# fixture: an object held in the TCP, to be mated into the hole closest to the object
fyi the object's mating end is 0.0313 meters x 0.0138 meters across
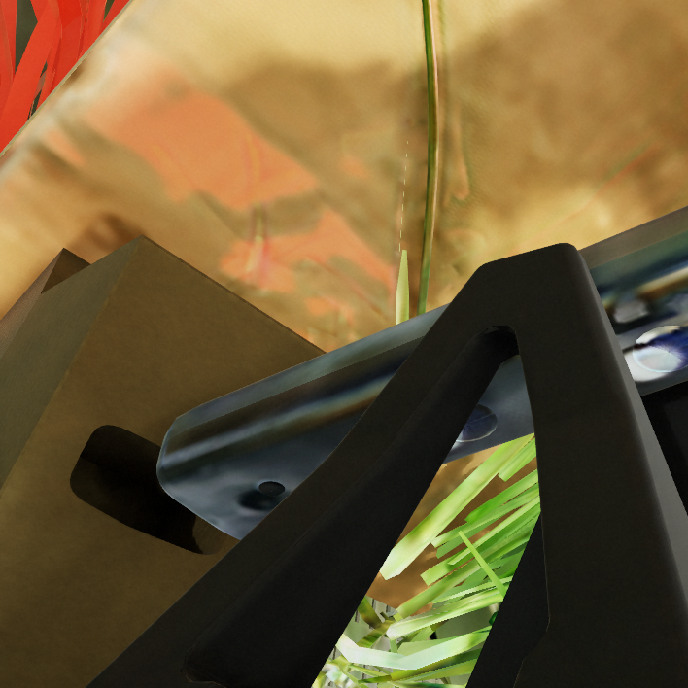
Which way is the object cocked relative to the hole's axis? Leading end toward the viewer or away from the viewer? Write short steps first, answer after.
If it were straight, the object would be seen about 28° from end-on
It's seen about 54° from end-on
Its rear end leans 54 - 28 = 26° away from the viewer, so its leading end points toward the viewer
Answer: toward

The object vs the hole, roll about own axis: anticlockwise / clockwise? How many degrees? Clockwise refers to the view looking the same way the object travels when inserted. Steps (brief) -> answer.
Across its leading end, its midline runs from (184, 514) to (196, 463)
Matched to the hole, that would run from (184, 514) to (196, 462)
So it's rolled about 1° clockwise
Answer: clockwise, 1°

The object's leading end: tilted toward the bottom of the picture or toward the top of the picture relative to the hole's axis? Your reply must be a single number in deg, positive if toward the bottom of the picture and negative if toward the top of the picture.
4

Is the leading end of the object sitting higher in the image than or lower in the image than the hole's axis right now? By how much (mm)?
lower, 0.2 mm

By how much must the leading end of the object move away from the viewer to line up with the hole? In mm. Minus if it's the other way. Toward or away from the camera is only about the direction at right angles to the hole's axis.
5.4
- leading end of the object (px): (190, 488)
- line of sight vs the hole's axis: 27°
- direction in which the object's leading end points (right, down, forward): [-0.91, 0.31, 0.27]
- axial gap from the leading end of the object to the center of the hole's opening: 21.6 mm
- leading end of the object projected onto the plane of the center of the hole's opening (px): (131, 499)
